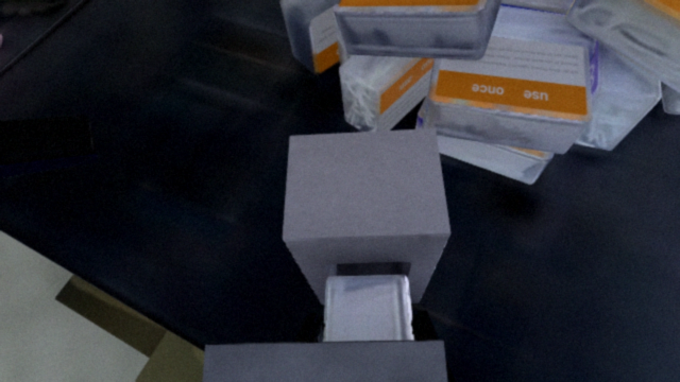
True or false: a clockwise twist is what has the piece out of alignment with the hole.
False
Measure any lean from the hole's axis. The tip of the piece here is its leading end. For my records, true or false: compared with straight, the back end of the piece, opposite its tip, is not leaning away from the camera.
True
